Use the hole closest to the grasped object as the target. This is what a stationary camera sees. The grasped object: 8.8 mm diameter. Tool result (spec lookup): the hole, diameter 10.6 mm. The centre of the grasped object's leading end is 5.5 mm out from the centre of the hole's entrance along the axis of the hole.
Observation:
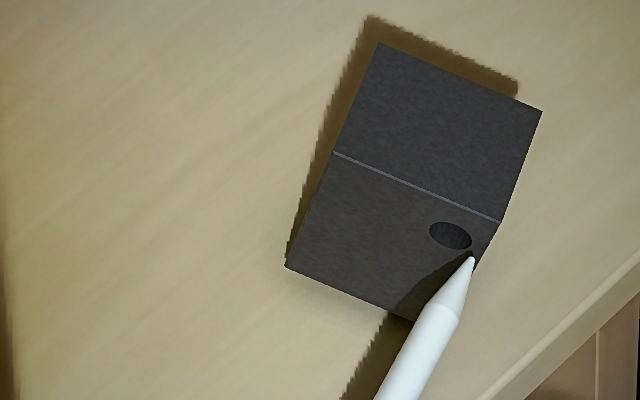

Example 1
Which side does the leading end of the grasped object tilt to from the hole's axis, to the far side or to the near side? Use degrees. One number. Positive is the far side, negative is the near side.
-4

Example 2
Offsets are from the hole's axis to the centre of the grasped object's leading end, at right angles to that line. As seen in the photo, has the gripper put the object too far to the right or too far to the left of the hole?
It has put it too far to the right.

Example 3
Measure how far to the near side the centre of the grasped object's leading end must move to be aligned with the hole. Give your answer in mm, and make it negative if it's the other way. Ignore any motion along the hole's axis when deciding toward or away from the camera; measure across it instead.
-3.2

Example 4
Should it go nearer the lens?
No

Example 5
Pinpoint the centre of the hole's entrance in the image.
x=450, y=235

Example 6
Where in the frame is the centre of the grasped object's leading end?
x=472, y=257

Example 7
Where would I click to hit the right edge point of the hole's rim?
x=471, y=243

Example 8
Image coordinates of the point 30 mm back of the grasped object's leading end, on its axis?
x=417, y=360

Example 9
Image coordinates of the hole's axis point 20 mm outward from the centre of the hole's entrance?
x=424, y=304

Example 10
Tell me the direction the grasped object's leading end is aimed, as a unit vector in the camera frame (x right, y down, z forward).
[0.45, -0.76, 0.47]

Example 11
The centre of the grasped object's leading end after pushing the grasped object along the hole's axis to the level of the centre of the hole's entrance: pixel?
x=479, y=239

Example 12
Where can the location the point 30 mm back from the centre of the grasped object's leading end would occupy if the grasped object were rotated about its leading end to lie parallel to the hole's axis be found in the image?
x=433, y=362
